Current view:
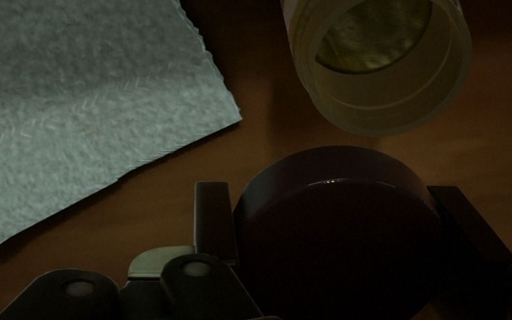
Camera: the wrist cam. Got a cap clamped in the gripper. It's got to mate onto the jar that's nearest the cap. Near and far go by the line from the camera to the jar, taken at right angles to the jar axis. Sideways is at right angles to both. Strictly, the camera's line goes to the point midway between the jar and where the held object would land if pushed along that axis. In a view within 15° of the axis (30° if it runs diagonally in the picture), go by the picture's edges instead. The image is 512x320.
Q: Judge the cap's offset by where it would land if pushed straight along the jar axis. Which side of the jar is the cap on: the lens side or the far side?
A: the far side
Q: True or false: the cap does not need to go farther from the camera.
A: True
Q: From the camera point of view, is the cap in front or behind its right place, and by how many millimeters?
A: Behind, 15.1 mm
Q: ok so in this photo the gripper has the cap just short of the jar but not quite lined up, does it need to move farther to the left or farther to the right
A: farther to the right
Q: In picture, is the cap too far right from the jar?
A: No
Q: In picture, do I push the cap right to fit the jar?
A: Yes
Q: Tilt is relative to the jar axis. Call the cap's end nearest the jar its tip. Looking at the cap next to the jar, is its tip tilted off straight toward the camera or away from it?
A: Its tip is tilted off toward the camera.
